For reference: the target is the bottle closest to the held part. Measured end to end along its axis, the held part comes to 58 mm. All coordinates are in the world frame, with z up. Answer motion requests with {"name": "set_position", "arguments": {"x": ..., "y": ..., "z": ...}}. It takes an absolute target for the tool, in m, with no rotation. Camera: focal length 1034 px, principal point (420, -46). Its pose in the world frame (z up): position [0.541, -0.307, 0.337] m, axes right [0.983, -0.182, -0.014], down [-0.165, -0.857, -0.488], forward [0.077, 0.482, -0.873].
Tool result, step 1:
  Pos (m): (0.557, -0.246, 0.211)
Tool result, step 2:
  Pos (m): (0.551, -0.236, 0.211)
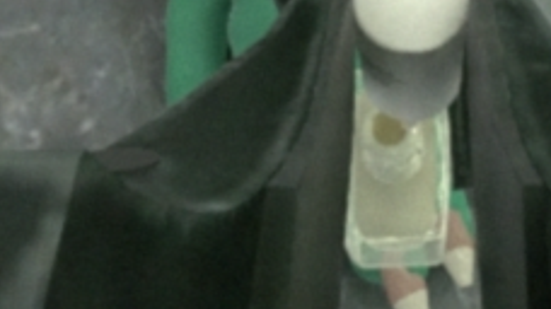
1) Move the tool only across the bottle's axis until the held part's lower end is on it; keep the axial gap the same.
{"name": "set_position", "arguments": {"x": 0.547, "y": -0.235, "z": 0.211}}
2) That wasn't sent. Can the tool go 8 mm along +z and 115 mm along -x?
{"name": "set_position", "arguments": {"x": 0.436, "y": -0.236, "z": 0.219}}
